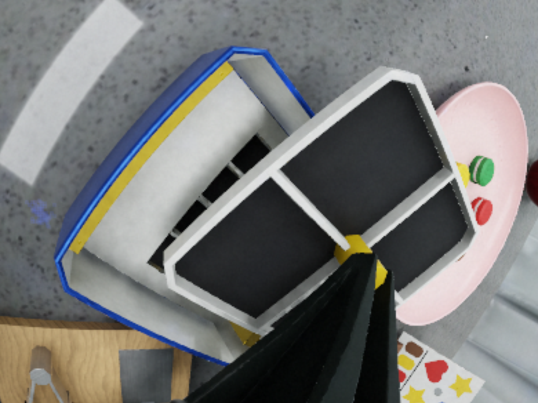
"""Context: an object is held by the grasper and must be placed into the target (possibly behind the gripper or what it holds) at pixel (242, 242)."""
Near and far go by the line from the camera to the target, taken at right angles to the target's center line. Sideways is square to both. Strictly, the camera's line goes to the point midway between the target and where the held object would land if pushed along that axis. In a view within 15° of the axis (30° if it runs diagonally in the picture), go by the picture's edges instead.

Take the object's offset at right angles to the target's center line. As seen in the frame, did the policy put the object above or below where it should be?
Above

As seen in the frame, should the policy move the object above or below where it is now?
Below

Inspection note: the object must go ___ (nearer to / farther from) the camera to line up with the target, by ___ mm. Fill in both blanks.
Nearer to, 26.3 mm

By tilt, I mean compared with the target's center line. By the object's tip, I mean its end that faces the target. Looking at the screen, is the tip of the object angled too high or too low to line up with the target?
Too high

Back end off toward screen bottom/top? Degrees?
Toward screen bottom, 16.5°
